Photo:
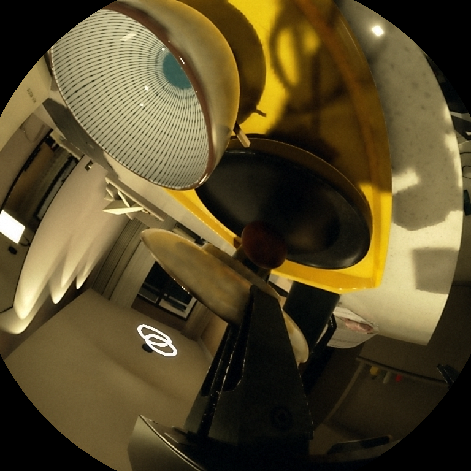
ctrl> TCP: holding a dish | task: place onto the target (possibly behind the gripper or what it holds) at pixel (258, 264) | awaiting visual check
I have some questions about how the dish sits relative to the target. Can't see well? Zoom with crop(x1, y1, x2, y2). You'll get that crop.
crop(170, 180, 320, 330)
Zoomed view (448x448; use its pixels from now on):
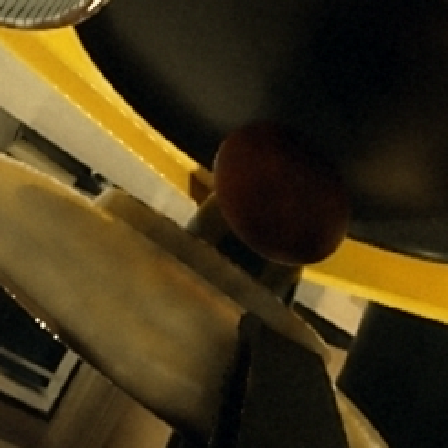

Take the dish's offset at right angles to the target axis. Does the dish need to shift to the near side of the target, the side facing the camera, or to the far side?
far

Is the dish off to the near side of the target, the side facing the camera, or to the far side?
near

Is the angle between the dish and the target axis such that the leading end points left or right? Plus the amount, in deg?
right, 10 degrees

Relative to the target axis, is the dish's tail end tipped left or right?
left

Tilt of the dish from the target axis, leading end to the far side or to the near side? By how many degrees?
0 degrees

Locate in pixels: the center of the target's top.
(263, 250)

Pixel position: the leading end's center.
(218, 277)

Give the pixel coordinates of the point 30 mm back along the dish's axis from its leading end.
(159, 353)

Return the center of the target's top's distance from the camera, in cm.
18.8 cm

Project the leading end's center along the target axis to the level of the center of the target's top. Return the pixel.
(243, 229)
